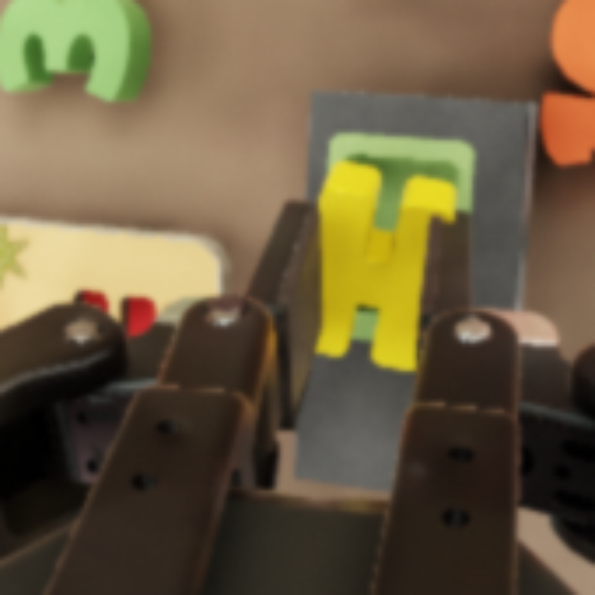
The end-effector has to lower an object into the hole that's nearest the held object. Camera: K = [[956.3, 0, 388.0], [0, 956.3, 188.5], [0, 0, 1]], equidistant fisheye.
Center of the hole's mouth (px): [395, 241]
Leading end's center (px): [380, 251]
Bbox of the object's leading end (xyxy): [307, 158, 458, 336]
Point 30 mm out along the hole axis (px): [360, 267]
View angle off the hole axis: 13.8°
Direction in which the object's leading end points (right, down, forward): [0.09, -0.40, 0.91]
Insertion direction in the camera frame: [0.20, -0.09, 0.98]
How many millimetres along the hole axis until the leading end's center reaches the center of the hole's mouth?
Can't tell exactly when looking along the axis: about 6 to 26 mm. A look from the side would settle it.
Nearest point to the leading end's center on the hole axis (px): [378, 253]
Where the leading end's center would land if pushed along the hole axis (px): [396, 239]
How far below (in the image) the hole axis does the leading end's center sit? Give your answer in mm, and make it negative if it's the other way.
-0.5
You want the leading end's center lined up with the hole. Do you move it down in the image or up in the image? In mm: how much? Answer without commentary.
Down, 0.5 mm
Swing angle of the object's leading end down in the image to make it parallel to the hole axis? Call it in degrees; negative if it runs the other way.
18.3
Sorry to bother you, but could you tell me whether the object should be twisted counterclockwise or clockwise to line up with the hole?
Counterclockwise
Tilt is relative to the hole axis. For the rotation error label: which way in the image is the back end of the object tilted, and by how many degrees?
Right, 5.6°
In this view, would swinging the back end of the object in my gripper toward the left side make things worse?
No
